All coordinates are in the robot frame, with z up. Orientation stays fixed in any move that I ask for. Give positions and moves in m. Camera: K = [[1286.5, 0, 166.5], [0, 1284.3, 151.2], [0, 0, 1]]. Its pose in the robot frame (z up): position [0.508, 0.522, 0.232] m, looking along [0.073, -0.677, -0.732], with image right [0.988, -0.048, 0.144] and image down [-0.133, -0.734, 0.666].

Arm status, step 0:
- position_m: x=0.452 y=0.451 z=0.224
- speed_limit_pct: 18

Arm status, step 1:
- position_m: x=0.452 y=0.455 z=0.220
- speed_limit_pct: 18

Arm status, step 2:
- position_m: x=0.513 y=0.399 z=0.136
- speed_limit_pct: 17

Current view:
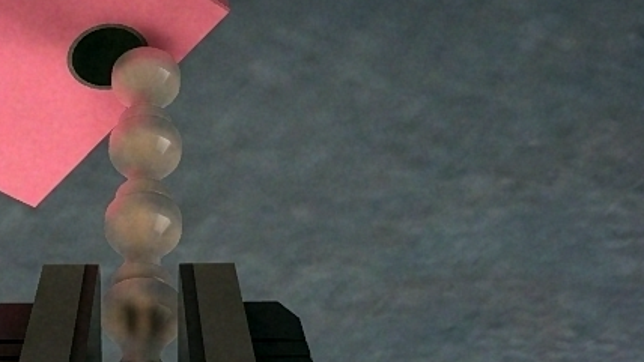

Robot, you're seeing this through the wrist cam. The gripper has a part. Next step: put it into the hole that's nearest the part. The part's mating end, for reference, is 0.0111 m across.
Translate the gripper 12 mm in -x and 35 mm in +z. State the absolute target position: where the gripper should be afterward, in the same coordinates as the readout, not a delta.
x=0.501 y=0.399 z=0.171

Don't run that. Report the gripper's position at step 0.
x=0.452 y=0.451 z=0.224
